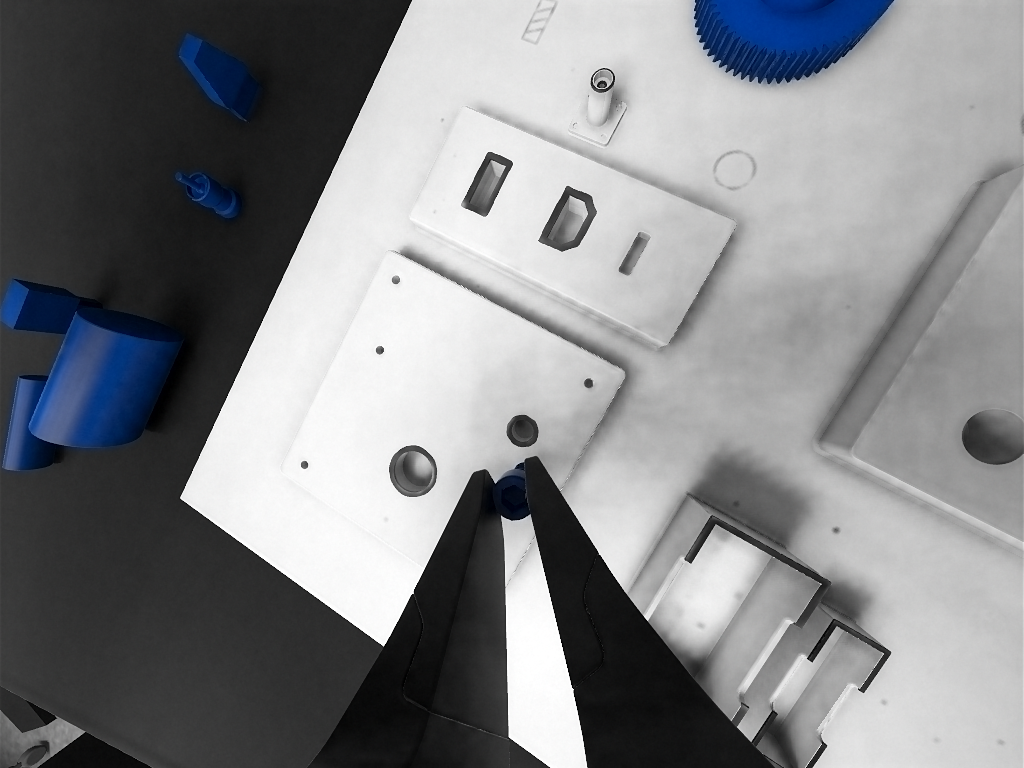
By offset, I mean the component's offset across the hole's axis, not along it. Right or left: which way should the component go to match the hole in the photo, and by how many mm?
Left, 2 mm

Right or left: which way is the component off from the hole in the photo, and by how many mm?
Right, 2 mm

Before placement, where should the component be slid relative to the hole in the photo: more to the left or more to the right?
It should be slid more to the left.

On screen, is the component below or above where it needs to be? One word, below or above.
below

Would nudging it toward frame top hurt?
No

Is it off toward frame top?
No

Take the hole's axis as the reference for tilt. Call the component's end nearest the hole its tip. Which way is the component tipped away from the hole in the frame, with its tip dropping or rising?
dropping

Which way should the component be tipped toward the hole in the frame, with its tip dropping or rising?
rising
